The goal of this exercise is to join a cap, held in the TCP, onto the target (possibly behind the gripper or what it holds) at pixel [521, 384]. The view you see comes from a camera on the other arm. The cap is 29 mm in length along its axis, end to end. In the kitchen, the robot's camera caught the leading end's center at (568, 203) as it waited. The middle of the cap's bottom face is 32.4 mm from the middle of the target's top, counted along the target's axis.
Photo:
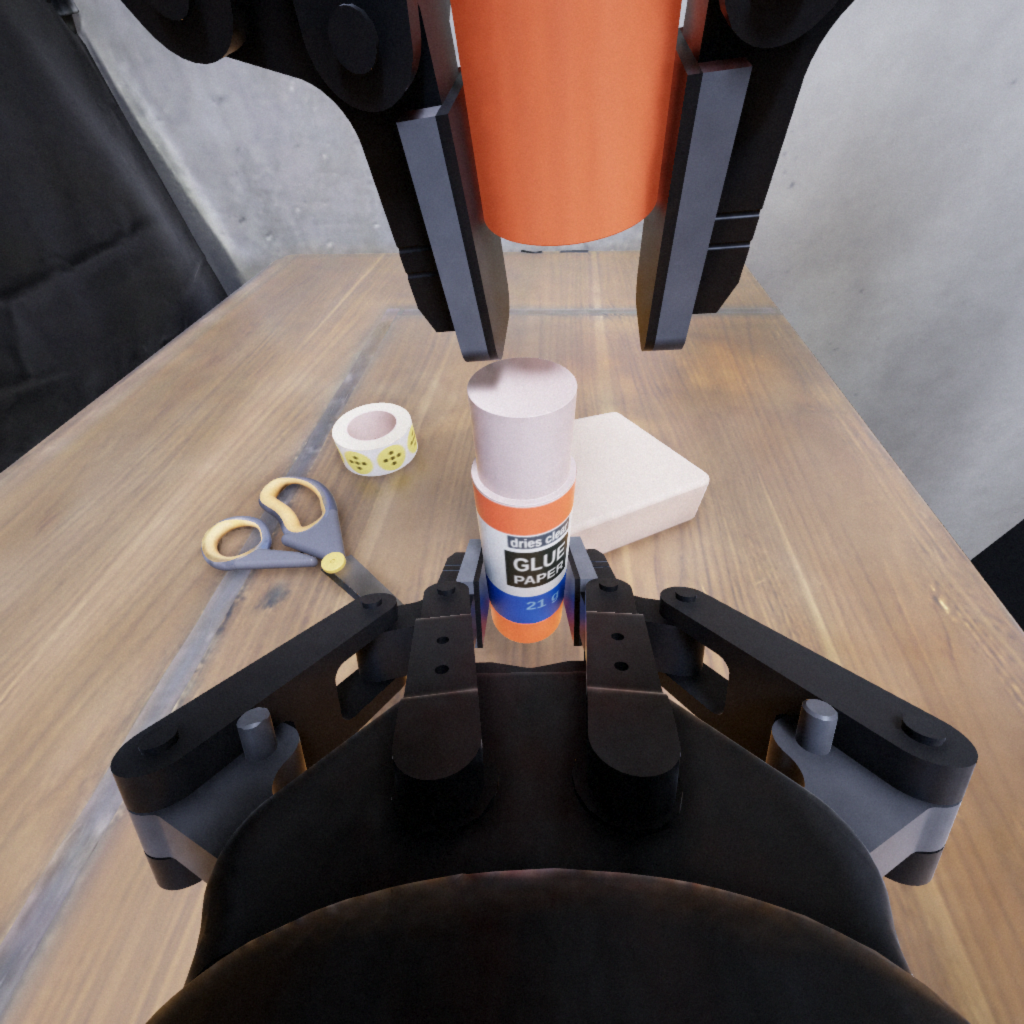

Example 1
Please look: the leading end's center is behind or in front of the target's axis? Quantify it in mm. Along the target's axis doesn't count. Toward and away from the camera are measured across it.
In front, 0.5 mm
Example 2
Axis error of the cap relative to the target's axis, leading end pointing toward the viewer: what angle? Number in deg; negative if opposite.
-8.2
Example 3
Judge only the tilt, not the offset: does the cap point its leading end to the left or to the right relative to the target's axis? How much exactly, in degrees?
Right, 4.9 degrees
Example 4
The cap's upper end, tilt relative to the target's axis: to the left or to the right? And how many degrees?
Left, 4.9 degrees
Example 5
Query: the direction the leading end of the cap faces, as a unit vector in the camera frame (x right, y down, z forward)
[0.13, 0.56, 0.82]
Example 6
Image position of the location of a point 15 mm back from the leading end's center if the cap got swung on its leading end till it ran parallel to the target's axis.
(575, 67)
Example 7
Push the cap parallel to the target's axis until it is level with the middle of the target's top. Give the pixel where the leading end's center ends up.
(558, 385)
